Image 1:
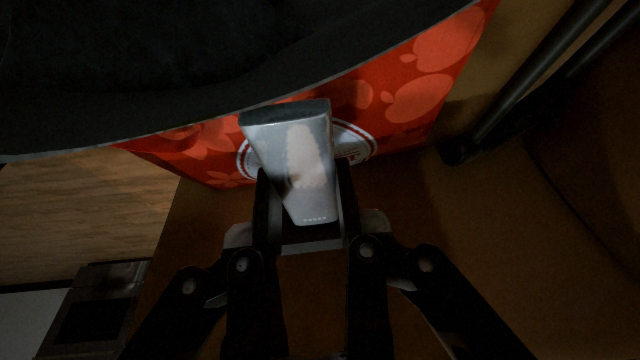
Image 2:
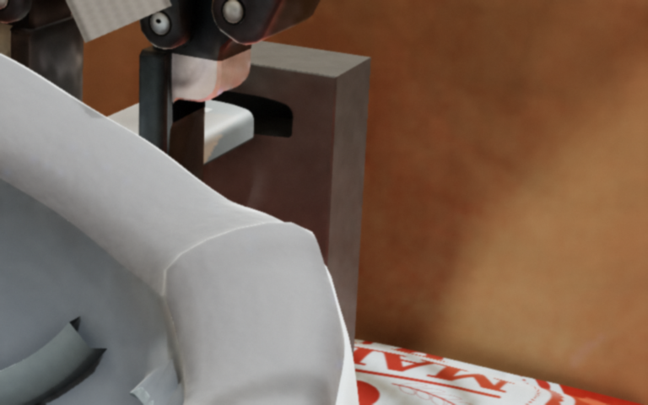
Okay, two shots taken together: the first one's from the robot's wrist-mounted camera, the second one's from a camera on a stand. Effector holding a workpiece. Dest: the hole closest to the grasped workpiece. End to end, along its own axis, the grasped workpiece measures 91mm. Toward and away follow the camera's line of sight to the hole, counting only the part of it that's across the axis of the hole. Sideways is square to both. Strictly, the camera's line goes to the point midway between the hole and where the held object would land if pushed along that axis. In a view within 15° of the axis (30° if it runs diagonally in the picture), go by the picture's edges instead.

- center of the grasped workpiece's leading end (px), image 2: (203, 115)
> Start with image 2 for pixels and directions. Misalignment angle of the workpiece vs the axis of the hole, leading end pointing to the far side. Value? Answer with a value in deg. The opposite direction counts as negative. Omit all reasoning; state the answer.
0
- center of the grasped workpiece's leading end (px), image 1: (315, 217)
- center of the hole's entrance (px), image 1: (309, 223)
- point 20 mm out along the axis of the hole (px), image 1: (305, 212)
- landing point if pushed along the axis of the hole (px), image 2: (220, 106)
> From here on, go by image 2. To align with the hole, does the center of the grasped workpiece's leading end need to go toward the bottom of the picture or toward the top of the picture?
down
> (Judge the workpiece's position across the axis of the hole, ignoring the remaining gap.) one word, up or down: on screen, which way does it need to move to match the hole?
down
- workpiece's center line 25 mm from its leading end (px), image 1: (311, 201)
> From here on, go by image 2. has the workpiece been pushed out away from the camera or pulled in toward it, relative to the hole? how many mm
pushed out away from the camera, 4 mm
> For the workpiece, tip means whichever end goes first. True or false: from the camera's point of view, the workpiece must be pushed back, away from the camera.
False
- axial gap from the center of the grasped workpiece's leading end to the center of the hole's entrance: 10 mm
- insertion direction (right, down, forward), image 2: [0.39, -0.29, 0.87]
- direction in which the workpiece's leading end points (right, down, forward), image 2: [0.40, -0.28, 0.87]
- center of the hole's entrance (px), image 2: (239, 112)
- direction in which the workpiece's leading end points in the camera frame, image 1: [0.10, 0.53, 0.84]
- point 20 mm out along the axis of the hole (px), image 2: (205, 130)
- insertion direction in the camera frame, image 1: [0.11, 0.53, 0.84]
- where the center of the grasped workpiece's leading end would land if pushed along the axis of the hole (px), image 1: (317, 223)
